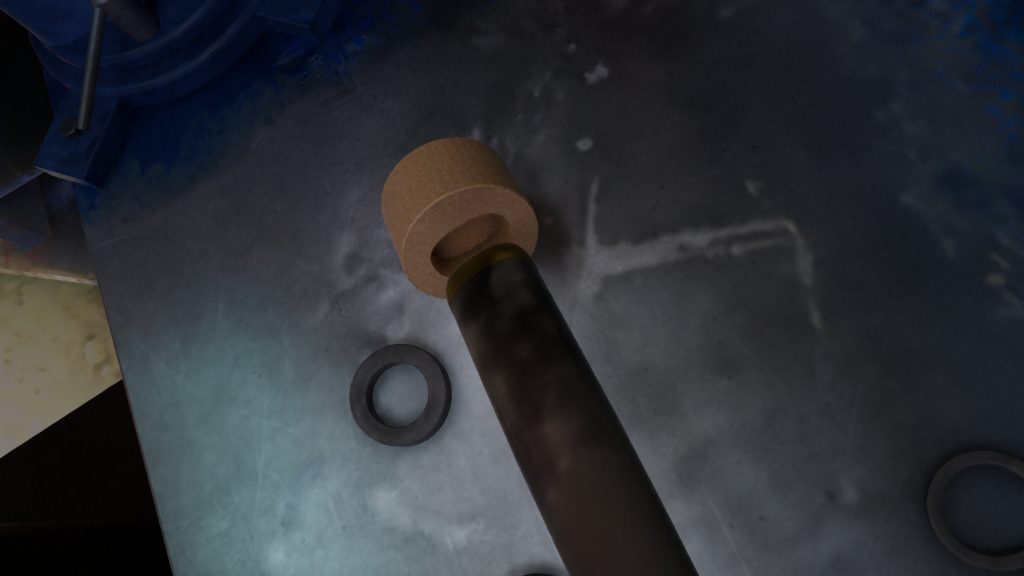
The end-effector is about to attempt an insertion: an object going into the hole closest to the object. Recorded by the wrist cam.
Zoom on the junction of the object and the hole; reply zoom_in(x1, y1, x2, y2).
zoom_in(260, 16, 820, 576)
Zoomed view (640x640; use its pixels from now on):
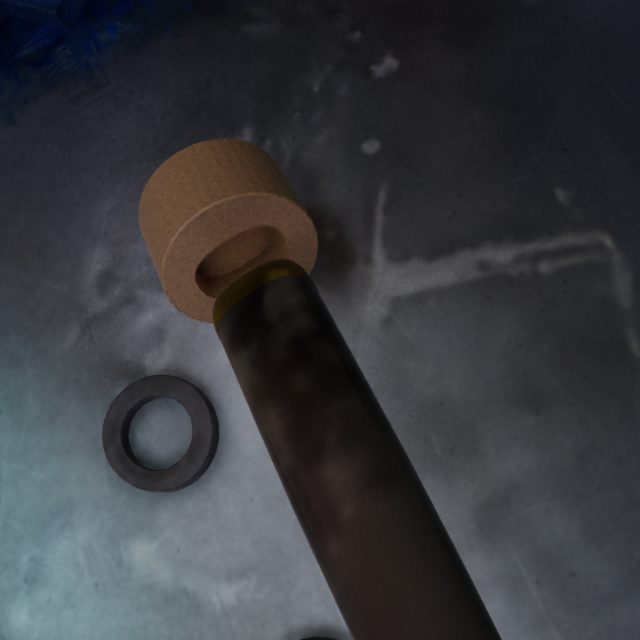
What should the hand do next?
Swing the object's back end 5° farther from the camera, pivoting on its leading end. Shift the object 15.0 mm farther from the camera. Then guide it straight in.
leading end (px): (258, 293)
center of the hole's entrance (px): (242, 262)
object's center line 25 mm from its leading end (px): (284, 346)
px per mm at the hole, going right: 3.1
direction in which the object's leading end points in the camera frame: [-0.31, -0.58, 0.76]
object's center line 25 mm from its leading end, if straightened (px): (287, 351)
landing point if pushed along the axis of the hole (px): (226, 230)
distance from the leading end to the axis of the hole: 15.0 mm
